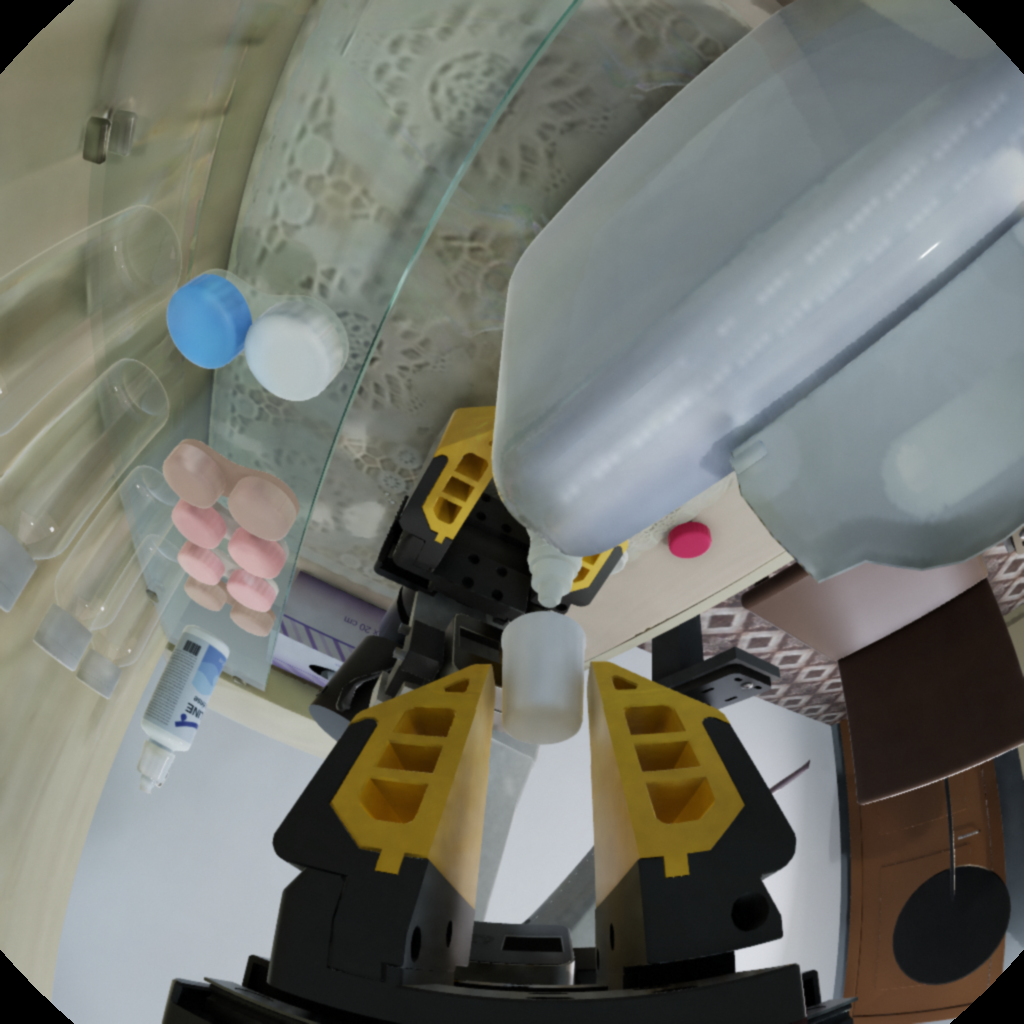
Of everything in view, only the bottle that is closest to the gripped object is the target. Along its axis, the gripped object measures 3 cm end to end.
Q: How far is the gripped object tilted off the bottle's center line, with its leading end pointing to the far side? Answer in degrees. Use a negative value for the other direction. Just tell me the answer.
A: +16
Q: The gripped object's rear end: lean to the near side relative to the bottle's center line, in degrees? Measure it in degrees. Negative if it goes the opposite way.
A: +16
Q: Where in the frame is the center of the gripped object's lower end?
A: (543, 640)
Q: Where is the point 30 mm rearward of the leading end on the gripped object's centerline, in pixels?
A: (541, 726)
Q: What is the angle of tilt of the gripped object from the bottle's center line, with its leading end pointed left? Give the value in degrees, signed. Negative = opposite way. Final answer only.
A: +5
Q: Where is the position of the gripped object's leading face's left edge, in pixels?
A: (501, 637)
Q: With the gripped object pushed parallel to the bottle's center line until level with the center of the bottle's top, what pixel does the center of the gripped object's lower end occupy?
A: (548, 604)
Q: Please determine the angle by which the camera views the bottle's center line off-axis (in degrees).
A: 58°
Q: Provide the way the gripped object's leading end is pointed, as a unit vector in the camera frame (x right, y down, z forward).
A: [0.06, -0.52, 0.85]
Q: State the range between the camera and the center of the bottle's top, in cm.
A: 14.4 cm
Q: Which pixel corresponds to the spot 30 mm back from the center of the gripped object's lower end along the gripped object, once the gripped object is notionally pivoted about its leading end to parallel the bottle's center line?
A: (529, 738)
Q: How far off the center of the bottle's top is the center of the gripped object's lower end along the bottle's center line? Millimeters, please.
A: 13 mm
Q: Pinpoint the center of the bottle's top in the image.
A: (548, 603)
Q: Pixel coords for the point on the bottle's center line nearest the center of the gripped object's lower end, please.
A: (544, 639)
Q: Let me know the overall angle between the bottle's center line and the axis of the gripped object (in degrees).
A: 16°
